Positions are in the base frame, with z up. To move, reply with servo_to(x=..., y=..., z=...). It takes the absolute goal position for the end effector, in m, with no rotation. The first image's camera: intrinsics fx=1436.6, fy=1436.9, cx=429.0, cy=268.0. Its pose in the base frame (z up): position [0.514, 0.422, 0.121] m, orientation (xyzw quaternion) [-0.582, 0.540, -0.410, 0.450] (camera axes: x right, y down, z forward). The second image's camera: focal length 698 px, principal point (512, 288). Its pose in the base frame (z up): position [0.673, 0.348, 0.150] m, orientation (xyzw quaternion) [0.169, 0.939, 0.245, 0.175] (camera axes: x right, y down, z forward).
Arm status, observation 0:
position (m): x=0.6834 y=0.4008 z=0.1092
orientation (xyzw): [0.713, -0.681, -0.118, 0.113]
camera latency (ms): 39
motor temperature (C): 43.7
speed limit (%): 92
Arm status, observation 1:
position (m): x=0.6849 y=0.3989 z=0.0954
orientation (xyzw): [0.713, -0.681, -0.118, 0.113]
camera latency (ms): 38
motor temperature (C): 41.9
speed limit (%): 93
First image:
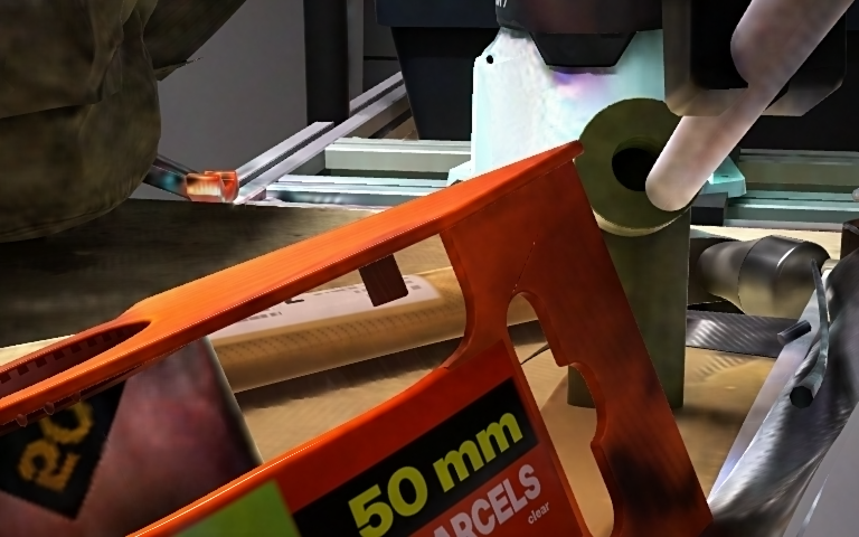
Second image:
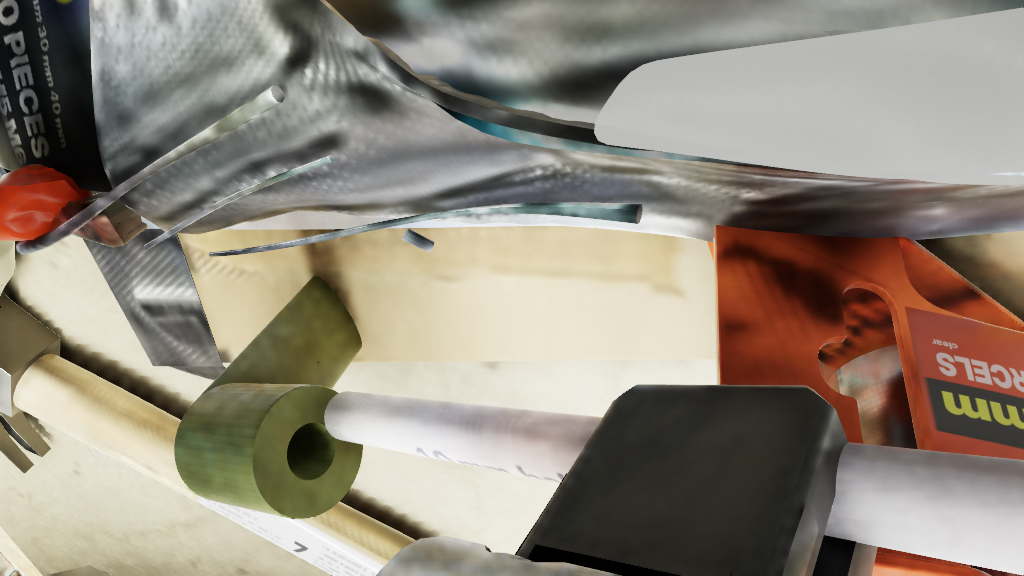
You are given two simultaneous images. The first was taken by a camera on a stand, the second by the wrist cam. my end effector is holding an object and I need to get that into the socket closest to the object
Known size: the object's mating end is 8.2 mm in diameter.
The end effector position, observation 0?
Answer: x=0.6834 y=0.4008 z=0.1092
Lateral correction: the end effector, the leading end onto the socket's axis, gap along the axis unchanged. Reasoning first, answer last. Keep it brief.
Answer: Now at x=0.6849 y=0.3989 z=0.0954
Move by x=0.0014 y=0.0044 z=0.0046
x: 0.6849 + 0.0014 = 0.6863
y: 0.3989 + 0.0044 = 0.4033
z: 0.0954 + 0.0046 = 0.1000
Final answer: servo_to(x=0.6863, y=0.4033, z=0.1000)
